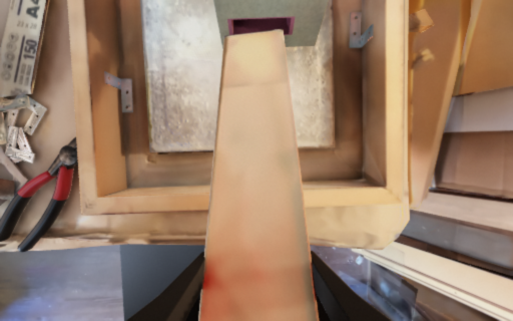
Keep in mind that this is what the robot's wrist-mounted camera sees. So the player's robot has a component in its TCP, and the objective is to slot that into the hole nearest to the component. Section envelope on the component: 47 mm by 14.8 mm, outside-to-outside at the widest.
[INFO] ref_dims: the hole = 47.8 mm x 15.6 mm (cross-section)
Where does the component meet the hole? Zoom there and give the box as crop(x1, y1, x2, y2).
crop(110, 0, 380, 270)
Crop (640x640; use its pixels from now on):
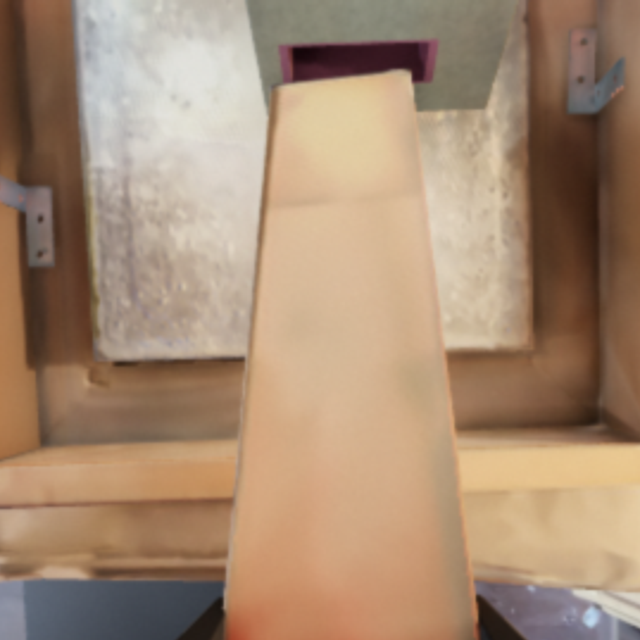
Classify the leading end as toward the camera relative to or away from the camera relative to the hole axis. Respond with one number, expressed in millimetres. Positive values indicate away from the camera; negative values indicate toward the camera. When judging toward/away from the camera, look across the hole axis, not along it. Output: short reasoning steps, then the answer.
Leading end at [342, 96], hole at [358, 64]
Gap along the axis ≈ 12.2 mm
Pushed straight in, it lands at [340, 69]
Its miss has a component of 3.6 px away from the camera
Scale that way ≈ 2.43 px/mm
Offset = 3.6 / 2.43 = 1.5 mm
=> 1.5
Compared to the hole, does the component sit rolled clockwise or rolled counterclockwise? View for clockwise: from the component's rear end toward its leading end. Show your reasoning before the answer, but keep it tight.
Across its leading end, its midline runs from [275, 104] to [410, 88]
Matched to the hole, that would run from [274, 98] to [410, 94]
So it's rolled about 5° counterclockwise
=> counterclockwise
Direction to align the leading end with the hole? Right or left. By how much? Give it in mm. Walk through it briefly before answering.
Leading end at [342, 96], hole at [358, 64]
Gap along the axis ≈ 12.2 mm
Pushed straight in, it lands at [340, 69]
Its miss has a component of 18.0 px left
Scale that way ≈ 2.86 px/mm
Offset = 18.0 / 2.86 = 6.3 mm
=> right, 6.3 mm
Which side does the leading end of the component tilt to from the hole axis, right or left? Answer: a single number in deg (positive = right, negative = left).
0
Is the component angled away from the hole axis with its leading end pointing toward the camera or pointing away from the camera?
away
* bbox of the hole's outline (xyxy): [287, 41, 430, 85]
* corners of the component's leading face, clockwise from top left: [270, 83], [410, 66], [410, 109], [279, 124]
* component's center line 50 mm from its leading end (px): [345, 191]
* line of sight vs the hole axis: 42°
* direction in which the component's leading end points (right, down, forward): [-0.03, -0.84, 0.54]
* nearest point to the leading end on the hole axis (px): [360, 91]
